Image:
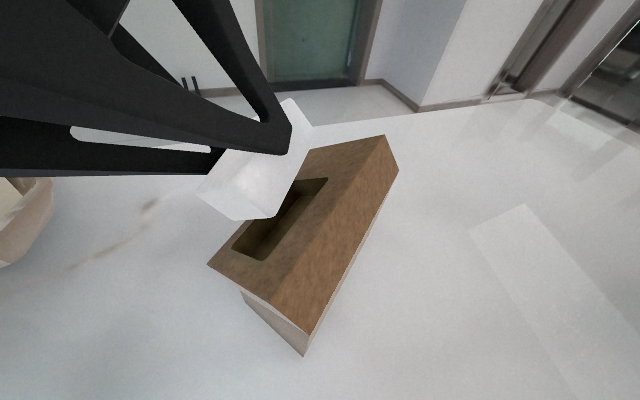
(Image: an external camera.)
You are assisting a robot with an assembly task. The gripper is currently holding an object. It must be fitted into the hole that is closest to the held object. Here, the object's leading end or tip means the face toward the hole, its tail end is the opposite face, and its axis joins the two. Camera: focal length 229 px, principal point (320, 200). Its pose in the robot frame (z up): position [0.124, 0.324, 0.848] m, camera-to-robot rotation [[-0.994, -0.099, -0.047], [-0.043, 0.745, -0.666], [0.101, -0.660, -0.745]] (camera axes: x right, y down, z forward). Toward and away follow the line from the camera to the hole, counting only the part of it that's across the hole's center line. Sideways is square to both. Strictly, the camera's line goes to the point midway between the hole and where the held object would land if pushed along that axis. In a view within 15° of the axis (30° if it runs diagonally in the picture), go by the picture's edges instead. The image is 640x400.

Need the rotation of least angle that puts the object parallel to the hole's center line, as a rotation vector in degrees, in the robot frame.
[7, -3, -5]
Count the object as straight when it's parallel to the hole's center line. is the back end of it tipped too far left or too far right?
left
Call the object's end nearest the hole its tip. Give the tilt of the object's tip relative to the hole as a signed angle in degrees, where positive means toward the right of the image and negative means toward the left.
+7°
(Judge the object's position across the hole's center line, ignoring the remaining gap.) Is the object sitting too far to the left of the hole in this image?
No
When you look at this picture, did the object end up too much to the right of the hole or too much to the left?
right
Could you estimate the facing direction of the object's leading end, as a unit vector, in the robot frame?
[-0.63, 0.02, -0.78]
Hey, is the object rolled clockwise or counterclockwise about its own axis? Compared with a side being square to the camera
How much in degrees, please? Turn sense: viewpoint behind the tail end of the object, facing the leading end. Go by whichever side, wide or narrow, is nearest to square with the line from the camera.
36° counterclockwise
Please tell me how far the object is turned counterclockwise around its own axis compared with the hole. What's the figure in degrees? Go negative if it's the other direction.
10
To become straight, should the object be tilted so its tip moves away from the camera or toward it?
It should be tilted so its tip moves toward the camera.
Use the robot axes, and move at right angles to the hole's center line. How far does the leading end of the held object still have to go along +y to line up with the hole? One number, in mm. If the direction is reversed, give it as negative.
6
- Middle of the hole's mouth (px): (280, 212)
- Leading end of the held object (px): (277, 176)
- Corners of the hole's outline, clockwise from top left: (289, 179), (330, 177), (265, 263), (229, 248)
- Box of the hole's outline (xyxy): [229, 177, 330, 263]
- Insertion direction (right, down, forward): [0.49, 0.71, 0.51]
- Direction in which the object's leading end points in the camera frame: [0.54, 0.59, 0.59]
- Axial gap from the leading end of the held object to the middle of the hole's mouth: 18 mm
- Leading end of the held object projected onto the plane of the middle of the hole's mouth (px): (295, 200)
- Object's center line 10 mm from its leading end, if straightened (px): (265, 160)
